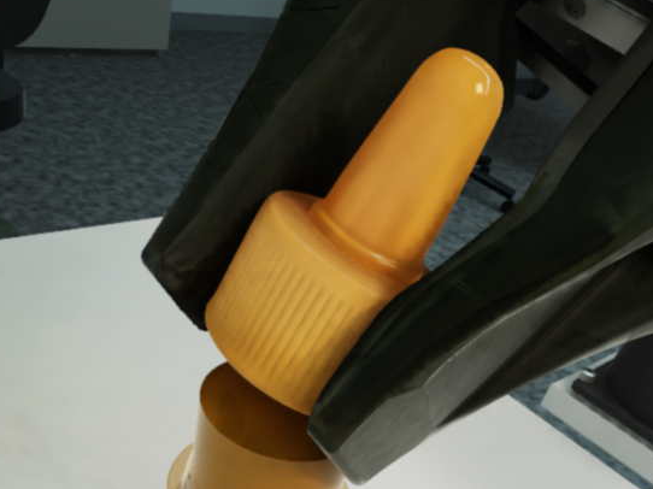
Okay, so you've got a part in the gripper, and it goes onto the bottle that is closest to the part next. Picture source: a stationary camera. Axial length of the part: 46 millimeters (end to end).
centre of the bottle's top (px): (283,404)
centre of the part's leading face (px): (296,356)
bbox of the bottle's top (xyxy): [199, 355, 364, 462]
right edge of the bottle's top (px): (366,425)
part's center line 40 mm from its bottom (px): (449,107)
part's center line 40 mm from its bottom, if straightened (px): (367,77)
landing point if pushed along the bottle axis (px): (290,380)
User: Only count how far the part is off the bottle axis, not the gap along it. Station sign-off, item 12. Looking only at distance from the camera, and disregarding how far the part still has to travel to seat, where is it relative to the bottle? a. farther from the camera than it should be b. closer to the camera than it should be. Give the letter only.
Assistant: a
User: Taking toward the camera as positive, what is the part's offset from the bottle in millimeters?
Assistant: -6.5 mm
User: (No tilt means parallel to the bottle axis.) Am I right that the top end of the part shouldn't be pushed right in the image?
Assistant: Yes
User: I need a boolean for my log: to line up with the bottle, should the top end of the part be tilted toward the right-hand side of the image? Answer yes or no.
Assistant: no
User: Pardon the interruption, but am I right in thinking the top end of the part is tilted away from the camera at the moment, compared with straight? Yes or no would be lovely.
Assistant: Yes
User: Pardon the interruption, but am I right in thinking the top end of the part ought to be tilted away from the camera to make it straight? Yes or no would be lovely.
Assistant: No
